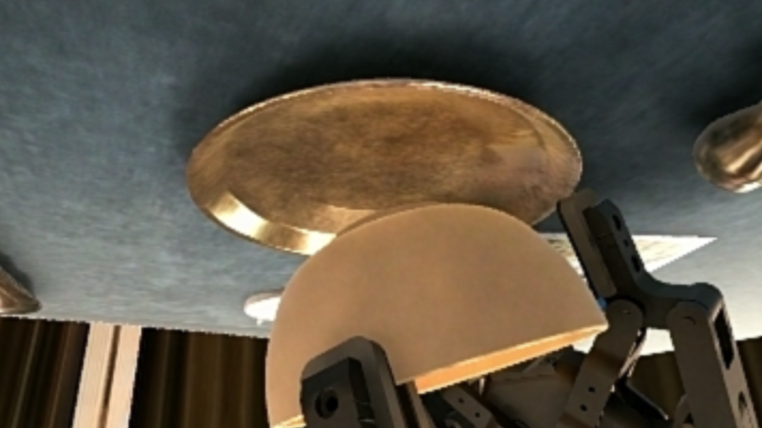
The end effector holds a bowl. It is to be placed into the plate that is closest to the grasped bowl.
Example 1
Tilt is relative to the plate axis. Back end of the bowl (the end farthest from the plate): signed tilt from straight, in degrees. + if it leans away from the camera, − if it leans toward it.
2°
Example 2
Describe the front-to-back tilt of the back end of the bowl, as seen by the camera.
Leaning away from the camera
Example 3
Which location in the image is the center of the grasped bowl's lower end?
[391, 232]
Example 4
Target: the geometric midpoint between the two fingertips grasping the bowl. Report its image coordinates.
[358, 383]
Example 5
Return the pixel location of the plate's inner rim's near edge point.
[379, 86]
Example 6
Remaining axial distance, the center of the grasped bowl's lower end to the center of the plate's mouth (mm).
9.3 mm
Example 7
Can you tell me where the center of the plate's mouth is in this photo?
[384, 200]
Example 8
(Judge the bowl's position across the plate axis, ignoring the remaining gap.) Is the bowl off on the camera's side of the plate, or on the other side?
the other side
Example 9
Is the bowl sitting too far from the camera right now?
Yes
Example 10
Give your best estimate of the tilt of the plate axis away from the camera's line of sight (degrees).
64°
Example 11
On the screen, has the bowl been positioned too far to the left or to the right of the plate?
It has been positioned too far to the right.
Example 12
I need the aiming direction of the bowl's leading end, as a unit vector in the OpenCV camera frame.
[-0.28, -0.90, 0.33]
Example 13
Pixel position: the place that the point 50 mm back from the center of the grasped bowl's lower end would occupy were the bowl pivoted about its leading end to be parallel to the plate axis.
[397, 366]
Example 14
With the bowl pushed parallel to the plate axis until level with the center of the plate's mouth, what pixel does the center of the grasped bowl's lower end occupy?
[391, 209]
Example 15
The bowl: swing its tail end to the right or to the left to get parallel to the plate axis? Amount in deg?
left, 15°
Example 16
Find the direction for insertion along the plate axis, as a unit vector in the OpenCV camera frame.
[-0.02, -0.93, 0.37]
